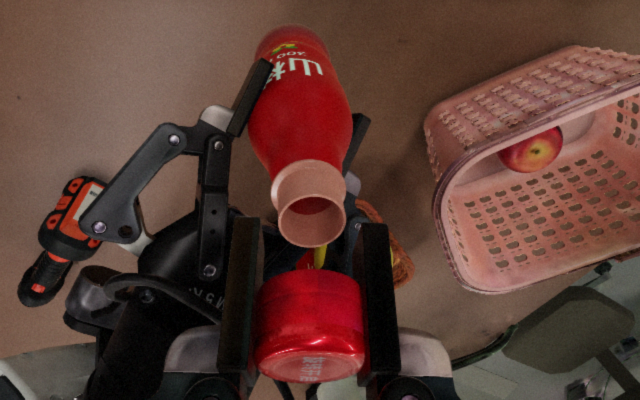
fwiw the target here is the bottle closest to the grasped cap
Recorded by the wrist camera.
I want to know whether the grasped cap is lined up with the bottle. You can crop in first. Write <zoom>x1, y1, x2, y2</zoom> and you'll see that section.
<zoom>150, 120, 430, 400</zoom>
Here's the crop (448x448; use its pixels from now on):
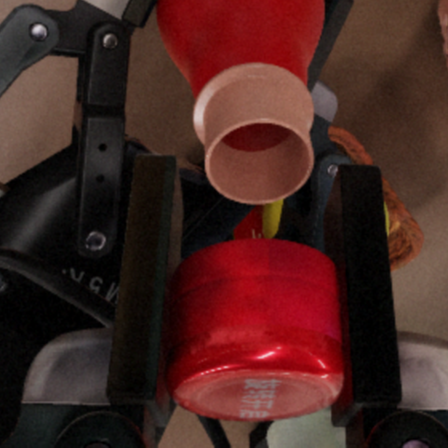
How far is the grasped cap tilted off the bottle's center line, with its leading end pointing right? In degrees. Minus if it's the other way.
+4
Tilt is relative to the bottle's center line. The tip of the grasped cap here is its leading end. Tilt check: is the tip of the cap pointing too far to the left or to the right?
right
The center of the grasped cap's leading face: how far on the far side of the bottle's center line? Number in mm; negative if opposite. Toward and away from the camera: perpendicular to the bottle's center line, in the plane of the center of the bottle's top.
-4
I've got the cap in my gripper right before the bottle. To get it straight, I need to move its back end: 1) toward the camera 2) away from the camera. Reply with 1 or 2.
1
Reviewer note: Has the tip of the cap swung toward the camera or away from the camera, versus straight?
The tip has swung 14° toward the camera.
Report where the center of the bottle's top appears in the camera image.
(259, 164)
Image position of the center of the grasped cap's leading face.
(256, 280)
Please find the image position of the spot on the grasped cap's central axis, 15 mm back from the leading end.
(257, 370)
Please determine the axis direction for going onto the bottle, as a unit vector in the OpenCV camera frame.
[-0.08, -0.59, 0.81]
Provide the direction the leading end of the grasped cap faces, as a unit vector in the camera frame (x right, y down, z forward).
[-0.03, -0.77, 0.64]
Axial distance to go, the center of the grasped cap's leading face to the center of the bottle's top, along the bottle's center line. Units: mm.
35 mm
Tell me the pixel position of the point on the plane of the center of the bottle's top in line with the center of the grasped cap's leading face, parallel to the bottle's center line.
(246, 150)
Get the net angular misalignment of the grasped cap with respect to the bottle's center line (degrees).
14°
